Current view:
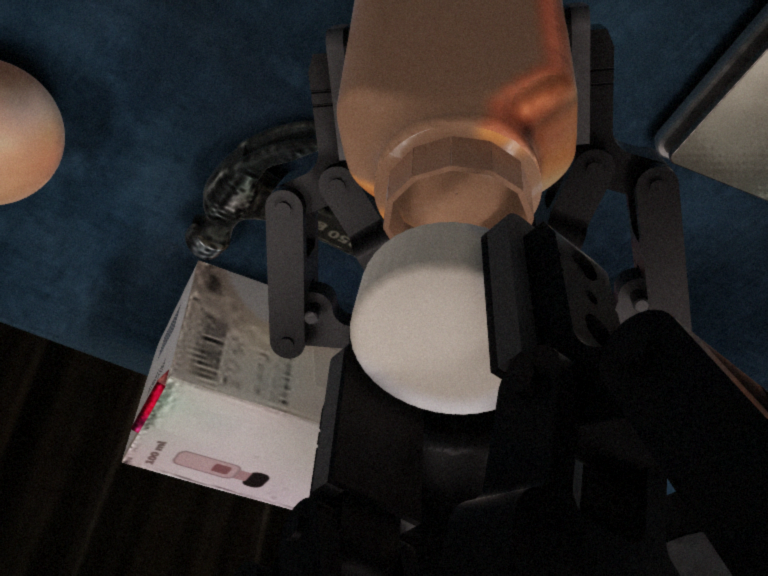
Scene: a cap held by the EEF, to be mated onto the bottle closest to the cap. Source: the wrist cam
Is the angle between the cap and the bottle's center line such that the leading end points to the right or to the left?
right
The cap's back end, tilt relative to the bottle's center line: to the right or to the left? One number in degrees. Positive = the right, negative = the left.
-4
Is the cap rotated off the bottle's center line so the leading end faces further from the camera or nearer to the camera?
further
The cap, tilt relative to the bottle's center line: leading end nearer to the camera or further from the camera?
further
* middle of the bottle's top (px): (457, 223)
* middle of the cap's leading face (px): (454, 299)
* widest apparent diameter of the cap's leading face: 191 px
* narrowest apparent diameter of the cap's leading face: 146 px
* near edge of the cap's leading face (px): (456, 219)
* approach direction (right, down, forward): [0.06, -0.75, 0.66]
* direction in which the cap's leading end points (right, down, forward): [0.15, -0.61, 0.77]
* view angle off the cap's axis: 39 degrees
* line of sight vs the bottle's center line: 44 degrees
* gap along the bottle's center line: 24.1 mm
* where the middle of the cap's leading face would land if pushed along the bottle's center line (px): (455, 222)
